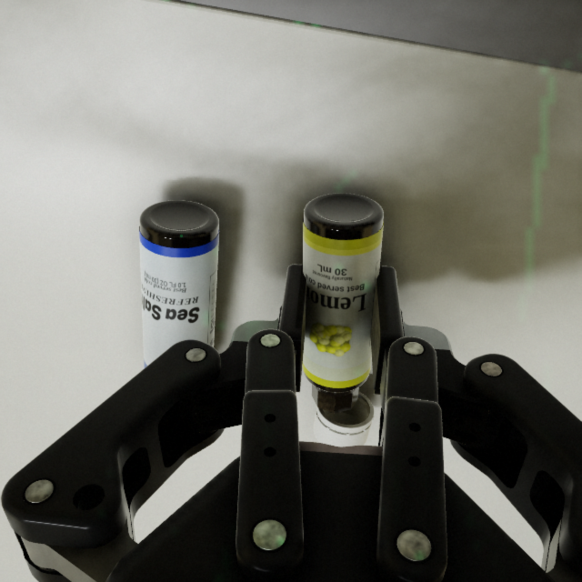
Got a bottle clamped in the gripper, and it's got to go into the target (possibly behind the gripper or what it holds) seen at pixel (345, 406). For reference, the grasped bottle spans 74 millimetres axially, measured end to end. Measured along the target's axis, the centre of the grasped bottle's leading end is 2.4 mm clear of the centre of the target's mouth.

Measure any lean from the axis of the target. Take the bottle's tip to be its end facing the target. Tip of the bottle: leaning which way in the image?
Right

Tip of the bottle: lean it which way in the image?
Left
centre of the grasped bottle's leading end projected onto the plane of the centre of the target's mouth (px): [333, 401]
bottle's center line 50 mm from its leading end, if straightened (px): [358, 280]

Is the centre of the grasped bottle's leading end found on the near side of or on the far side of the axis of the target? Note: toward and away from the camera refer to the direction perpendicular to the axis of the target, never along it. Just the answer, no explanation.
far side

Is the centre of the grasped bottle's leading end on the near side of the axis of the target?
no
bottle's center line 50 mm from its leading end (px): [340, 279]
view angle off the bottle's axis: 46.5°

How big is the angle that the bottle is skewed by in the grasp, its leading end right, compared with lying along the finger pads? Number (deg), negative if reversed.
1.0
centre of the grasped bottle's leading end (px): [334, 396]
